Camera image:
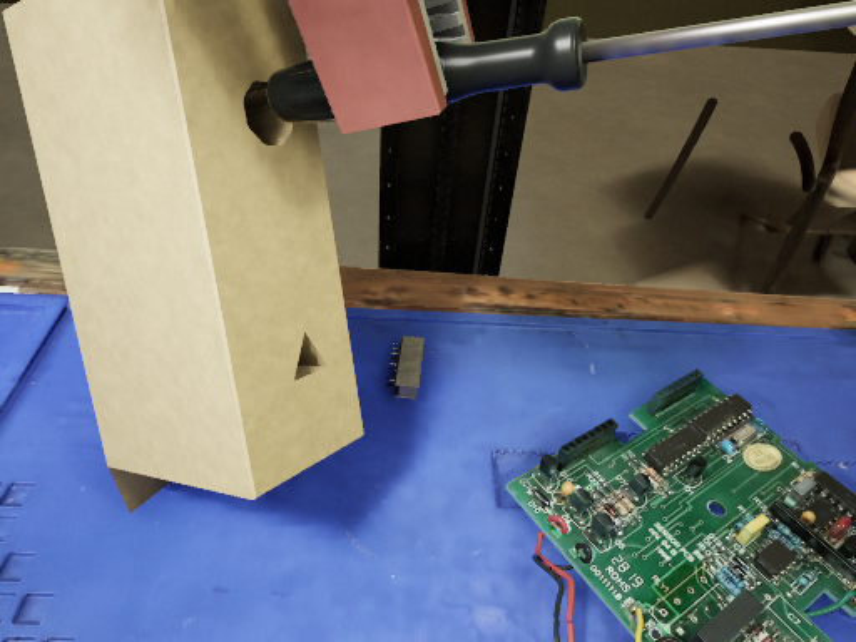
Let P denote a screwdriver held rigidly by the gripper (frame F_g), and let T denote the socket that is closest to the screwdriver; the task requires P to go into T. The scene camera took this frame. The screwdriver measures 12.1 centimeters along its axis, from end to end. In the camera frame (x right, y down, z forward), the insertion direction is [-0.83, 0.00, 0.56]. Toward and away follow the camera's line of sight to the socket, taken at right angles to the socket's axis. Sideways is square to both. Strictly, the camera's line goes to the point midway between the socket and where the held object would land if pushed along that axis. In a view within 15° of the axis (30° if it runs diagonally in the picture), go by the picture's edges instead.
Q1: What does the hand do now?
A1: Tilt the screwdriver's tail end 5.7° toward the top of the picture and 8.5° nearer to the camera, pivoting on its leading end. Shift the screwdriver 2.5 mm toward the bottom of the picture. Then guide it straight in.
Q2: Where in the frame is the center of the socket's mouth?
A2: [268, 113]
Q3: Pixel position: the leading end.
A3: [277, 97]
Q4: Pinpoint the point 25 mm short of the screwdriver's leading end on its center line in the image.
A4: [391, 80]
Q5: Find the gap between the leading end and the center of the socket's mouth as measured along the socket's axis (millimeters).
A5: 3.6 mm
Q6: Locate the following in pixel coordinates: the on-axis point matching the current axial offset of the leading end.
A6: [281, 110]
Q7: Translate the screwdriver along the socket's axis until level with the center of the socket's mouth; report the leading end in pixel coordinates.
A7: [264, 101]
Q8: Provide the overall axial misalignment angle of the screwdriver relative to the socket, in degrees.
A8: 10.2°
